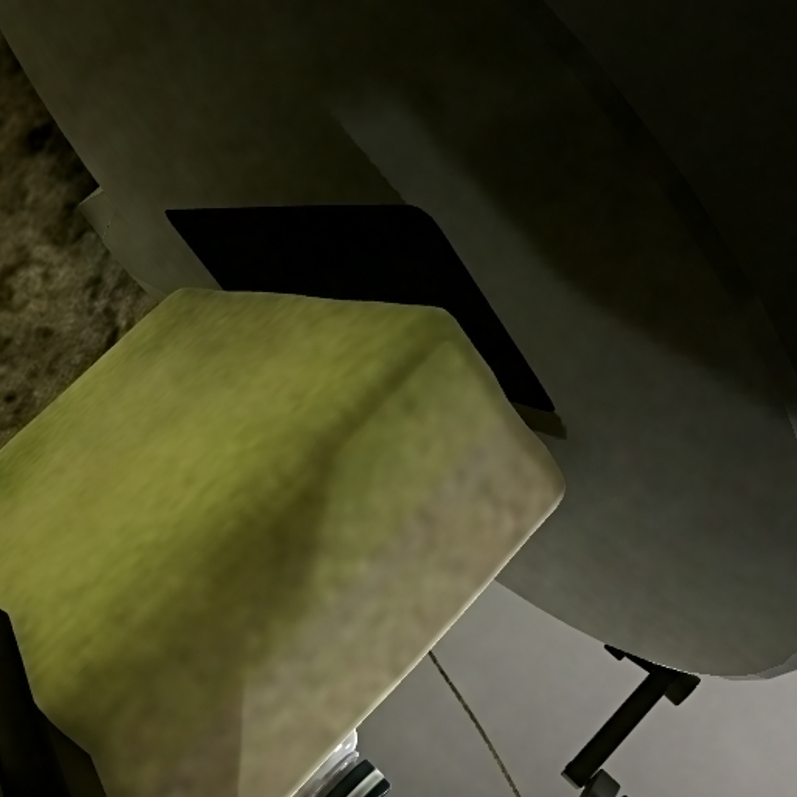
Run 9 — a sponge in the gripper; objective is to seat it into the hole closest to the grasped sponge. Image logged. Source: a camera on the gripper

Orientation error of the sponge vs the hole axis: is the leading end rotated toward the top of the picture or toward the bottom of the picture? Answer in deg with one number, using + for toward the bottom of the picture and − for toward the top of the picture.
-0.6

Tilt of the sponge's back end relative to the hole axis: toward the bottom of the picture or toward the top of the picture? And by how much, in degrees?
0.6° down

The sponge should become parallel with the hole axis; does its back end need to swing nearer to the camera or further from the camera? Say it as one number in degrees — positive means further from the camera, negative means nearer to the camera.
1.8

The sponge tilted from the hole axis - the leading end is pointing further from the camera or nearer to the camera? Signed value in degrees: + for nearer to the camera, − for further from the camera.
-1.8
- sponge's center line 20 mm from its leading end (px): (210, 478)
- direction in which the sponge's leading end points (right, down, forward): [0.70, -0.69, 0.20]
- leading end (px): (335, 356)
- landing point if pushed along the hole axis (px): (354, 339)
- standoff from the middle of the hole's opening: 3.0 mm

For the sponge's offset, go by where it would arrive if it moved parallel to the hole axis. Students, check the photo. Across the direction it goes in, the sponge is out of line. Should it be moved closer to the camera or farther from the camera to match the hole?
Closer

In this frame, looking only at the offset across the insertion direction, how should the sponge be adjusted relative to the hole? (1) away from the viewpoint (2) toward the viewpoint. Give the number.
2
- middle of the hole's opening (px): (311, 287)

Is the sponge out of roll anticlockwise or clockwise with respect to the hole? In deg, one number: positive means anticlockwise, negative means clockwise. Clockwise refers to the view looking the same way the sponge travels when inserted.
1.3
